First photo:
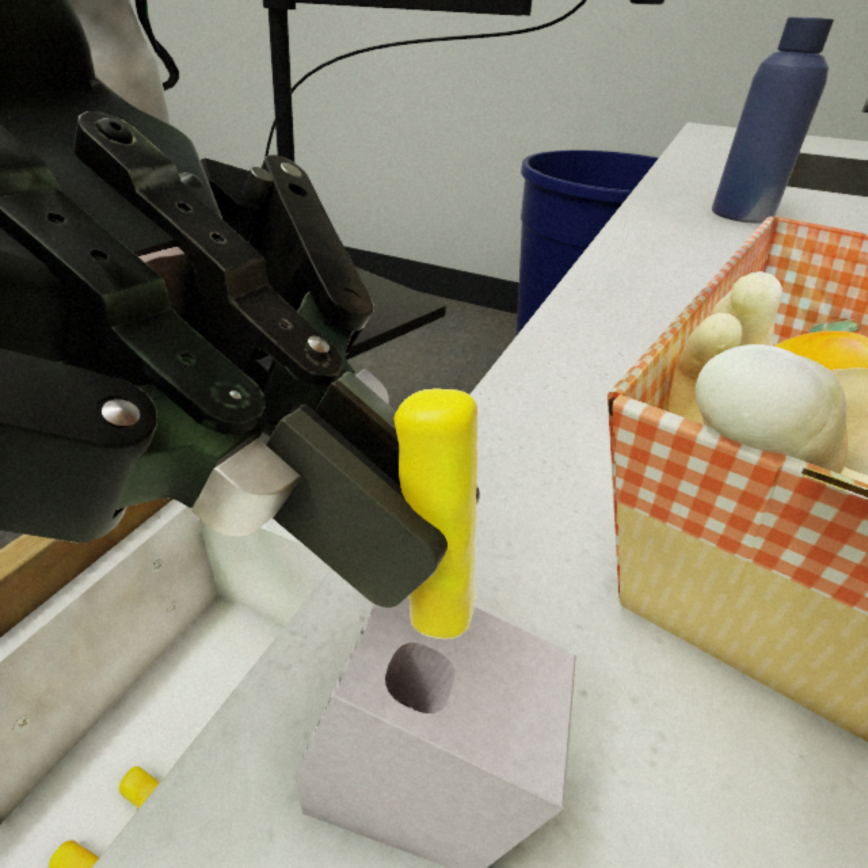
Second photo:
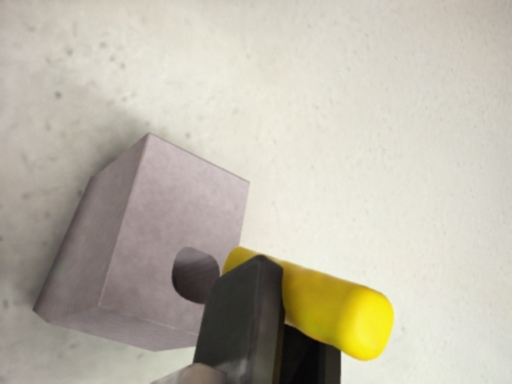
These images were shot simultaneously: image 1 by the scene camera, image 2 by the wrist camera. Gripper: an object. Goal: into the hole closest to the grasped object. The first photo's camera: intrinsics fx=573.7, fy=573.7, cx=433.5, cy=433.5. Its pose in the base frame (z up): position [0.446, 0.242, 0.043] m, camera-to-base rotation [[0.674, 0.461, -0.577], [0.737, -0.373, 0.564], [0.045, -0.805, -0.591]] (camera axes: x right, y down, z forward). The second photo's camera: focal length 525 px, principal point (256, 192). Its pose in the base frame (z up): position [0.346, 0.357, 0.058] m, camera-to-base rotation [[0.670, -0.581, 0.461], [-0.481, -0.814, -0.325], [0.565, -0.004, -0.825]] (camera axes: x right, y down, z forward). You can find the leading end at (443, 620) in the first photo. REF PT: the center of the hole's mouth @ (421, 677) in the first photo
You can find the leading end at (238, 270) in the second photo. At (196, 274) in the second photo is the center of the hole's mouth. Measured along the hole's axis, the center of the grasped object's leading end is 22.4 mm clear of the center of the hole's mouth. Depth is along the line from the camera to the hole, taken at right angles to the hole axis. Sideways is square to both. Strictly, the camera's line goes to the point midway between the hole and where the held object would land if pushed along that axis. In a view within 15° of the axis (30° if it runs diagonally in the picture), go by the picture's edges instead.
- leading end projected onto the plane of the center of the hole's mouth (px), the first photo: (410, 672)
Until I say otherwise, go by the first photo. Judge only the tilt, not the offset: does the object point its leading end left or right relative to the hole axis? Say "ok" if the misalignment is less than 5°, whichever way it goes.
right
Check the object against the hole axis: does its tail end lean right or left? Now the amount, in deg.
left, 22°
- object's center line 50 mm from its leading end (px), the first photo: (436, 414)
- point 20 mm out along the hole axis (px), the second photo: (234, 262)
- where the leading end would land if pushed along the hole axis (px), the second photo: (195, 283)
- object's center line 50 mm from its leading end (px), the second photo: (363, 323)
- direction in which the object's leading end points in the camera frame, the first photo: [0.03, 0.85, 0.52]
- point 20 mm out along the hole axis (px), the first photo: (451, 631)
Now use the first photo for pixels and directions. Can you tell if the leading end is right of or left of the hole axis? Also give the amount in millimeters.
left, 2.6 mm
